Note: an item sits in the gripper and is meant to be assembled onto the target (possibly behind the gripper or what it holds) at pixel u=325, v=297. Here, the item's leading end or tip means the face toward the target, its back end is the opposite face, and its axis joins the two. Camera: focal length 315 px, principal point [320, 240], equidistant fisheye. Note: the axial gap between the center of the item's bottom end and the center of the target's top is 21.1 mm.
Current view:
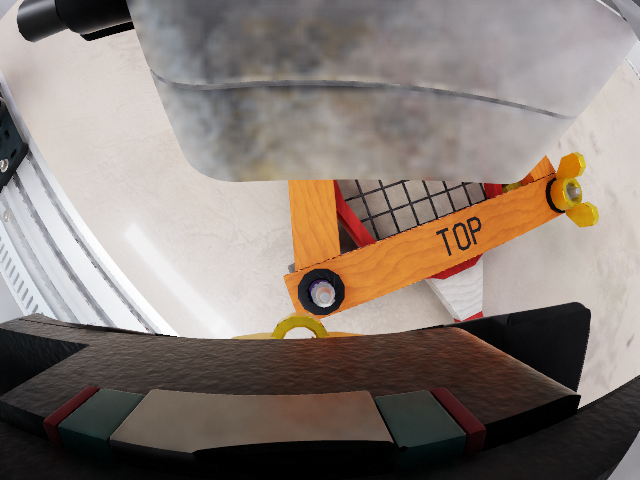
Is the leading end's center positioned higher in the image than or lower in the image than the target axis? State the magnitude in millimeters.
14.8 mm lower
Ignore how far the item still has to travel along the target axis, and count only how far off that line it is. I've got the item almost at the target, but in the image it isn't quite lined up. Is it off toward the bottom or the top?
bottom
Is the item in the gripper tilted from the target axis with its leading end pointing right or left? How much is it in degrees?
Can't tell exactly from this view: somewhere between 15° left and 21° right. I'd look again from closer, or from another side.
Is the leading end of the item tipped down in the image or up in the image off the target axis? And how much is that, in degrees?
Can't tell exactly from this view: probably between 23° up and 13° down. A closer look or another angle would help.
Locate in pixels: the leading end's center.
[300, 338]
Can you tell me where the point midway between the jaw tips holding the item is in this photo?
[301, 357]
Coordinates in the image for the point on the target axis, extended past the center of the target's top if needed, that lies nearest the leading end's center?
[329, 303]
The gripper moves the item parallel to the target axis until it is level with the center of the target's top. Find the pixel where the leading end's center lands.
[300, 327]
